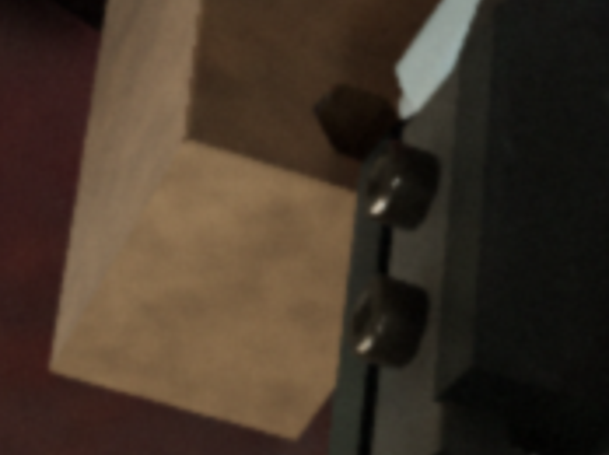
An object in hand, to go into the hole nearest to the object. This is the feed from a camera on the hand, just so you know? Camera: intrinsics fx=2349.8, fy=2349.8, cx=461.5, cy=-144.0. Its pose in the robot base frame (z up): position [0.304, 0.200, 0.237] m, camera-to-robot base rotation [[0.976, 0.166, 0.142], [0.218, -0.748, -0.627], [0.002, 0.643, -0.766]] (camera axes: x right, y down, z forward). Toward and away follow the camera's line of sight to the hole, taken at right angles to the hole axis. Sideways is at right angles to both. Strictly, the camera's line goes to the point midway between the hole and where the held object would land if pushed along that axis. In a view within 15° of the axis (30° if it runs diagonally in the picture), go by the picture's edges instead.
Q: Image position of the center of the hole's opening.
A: (361,124)

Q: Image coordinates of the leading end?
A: (419,117)

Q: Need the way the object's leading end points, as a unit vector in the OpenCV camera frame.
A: [-0.46, 0.68, 0.57]

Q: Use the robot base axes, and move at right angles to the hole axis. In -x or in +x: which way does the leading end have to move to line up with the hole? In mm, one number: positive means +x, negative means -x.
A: -2

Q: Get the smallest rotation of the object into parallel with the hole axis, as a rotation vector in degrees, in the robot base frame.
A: [0, 0, 2]

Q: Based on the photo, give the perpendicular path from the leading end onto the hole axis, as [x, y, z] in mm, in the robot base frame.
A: [-1.5, 0.4, -6.0]

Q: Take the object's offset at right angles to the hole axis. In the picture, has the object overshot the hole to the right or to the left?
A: It has overshot to the right.

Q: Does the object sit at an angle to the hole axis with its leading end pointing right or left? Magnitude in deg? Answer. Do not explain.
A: left, 1°

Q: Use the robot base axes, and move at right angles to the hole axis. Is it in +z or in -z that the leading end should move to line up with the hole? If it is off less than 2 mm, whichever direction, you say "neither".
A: -z

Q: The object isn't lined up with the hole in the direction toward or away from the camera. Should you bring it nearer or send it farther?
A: Farther
